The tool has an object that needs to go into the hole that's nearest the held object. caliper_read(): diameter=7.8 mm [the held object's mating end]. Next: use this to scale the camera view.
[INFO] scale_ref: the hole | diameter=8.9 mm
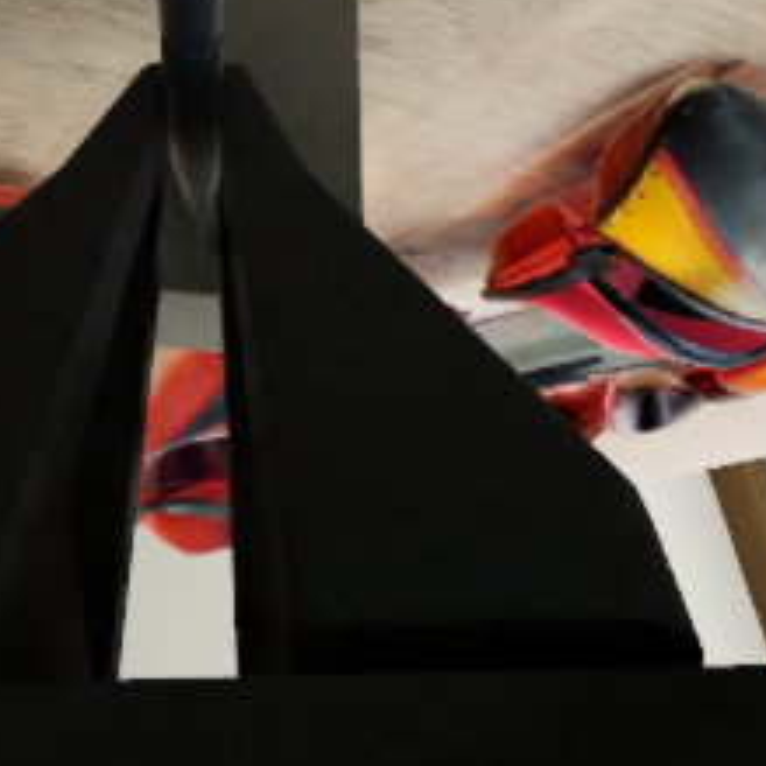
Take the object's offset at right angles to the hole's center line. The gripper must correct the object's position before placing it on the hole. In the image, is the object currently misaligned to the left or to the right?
To the left
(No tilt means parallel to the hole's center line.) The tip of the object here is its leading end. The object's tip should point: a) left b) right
a
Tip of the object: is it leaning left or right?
Right.
